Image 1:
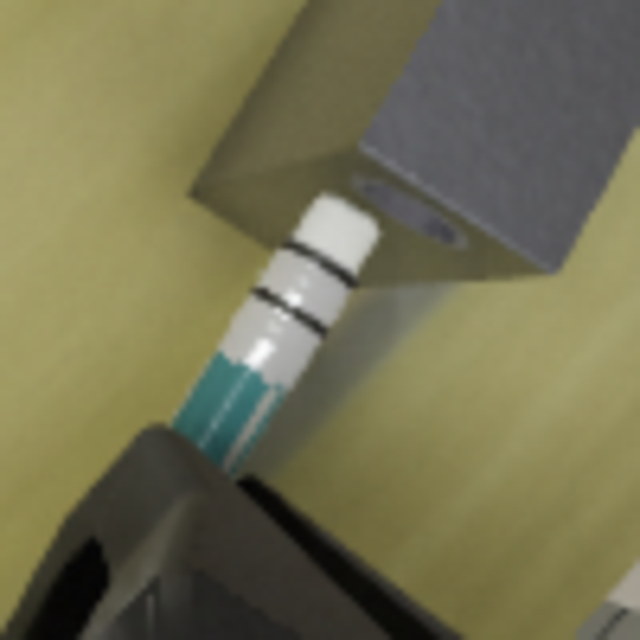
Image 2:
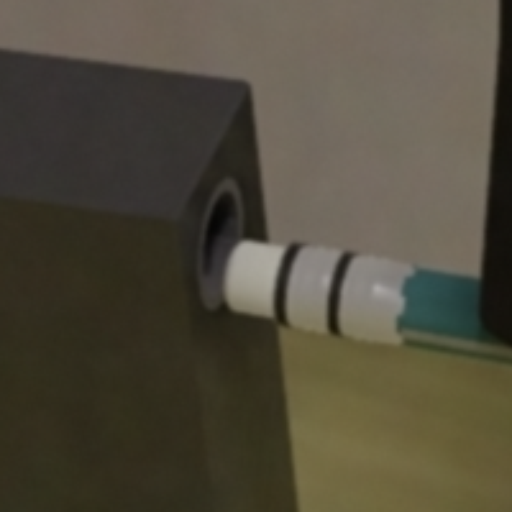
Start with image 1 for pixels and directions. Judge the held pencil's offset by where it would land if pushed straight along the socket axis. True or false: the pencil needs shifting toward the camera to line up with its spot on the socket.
False
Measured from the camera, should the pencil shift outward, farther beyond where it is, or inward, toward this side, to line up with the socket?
Outward
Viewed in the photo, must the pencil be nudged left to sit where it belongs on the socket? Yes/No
No
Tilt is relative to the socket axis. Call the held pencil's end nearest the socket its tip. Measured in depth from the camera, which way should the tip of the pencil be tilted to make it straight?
Away from the camera
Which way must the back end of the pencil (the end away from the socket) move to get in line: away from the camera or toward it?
Toward it
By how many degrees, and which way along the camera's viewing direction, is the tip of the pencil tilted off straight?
3° toward the camera
